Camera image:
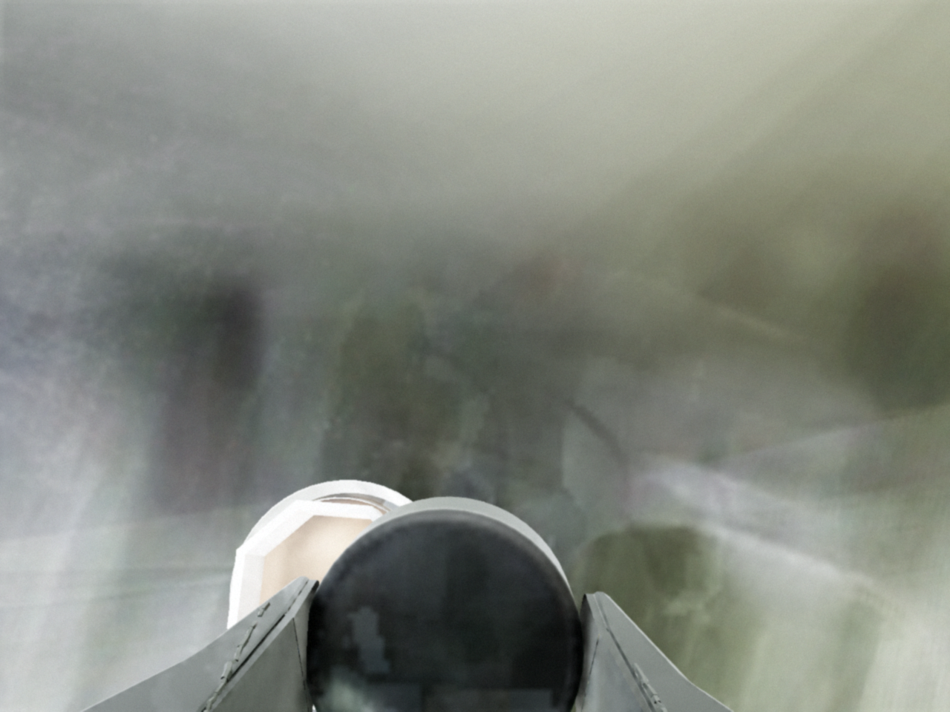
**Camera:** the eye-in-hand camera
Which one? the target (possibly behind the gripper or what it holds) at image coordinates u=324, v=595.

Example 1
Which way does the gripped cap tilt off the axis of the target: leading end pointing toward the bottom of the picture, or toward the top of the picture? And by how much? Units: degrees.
9 degrees up
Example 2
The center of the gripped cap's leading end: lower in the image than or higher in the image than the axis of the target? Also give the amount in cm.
0.38 cm lower
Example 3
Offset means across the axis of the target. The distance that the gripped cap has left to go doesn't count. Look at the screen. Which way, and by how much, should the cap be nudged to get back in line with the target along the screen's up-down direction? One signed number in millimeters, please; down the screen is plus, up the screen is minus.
-3.8 mm
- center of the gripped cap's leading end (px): (448, 623)
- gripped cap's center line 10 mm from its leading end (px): (445, 638)
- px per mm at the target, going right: 6.4
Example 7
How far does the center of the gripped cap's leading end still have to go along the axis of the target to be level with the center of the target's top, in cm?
Hard to tell when looking along the axis: probably 0.80 to 2.60 cm. A look from the side would settle it.
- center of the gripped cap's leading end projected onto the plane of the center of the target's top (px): (449, 620)
